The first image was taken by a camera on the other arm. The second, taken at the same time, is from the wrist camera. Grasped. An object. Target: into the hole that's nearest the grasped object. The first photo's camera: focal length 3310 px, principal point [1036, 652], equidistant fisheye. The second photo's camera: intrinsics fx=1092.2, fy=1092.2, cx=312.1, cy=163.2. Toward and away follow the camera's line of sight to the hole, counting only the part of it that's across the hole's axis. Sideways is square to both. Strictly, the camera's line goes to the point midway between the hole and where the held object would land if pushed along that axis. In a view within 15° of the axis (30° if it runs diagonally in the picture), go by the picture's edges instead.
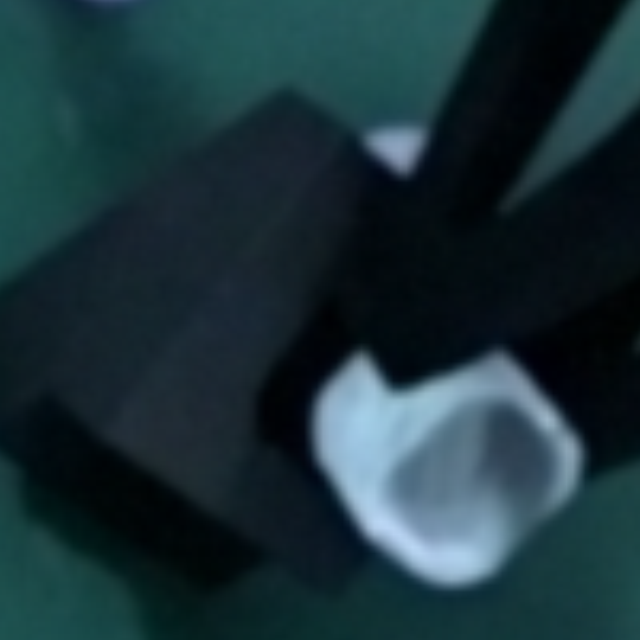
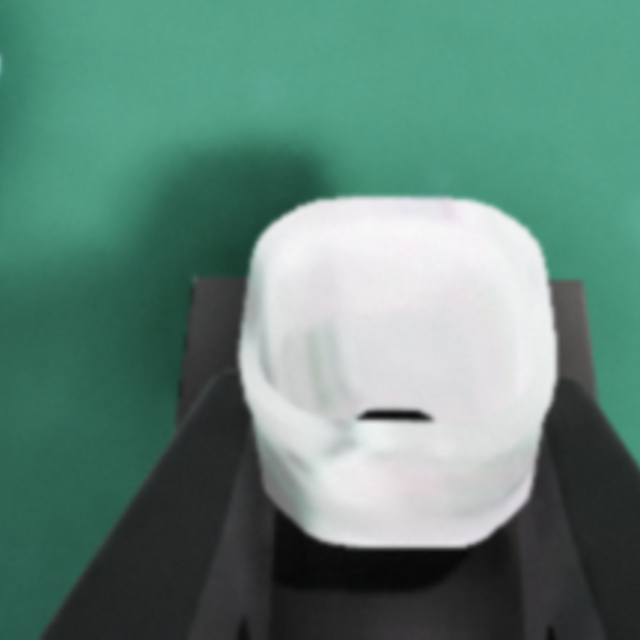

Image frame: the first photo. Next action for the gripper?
Swing the object's rear end 10° toward the top of the picture, pivoting on its leading end. Shift the object 2.7 mm toward the bottom of the picture and 3.4 mm to the far side. Then push it straight in.
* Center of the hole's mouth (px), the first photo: [355, 389]
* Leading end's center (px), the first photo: [405, 394]
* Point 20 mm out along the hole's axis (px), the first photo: [455, 470]
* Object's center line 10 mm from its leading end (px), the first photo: [445, 448]
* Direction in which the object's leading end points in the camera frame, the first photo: [-0.52, -0.58, 0.63]
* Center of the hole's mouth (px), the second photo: [354, 467]
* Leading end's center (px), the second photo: [395, 447]
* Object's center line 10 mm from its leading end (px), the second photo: [396, 366]
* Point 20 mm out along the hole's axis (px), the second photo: [347, 356]
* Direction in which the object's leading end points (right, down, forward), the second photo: [0.05, 0.73, 0.68]
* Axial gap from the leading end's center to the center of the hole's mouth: 10.9 mm
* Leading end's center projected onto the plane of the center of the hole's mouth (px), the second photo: [394, 500]
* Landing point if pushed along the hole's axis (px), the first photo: [351, 351]

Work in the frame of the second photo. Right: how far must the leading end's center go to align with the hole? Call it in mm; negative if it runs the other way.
-3.3

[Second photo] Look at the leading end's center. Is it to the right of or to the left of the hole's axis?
Right
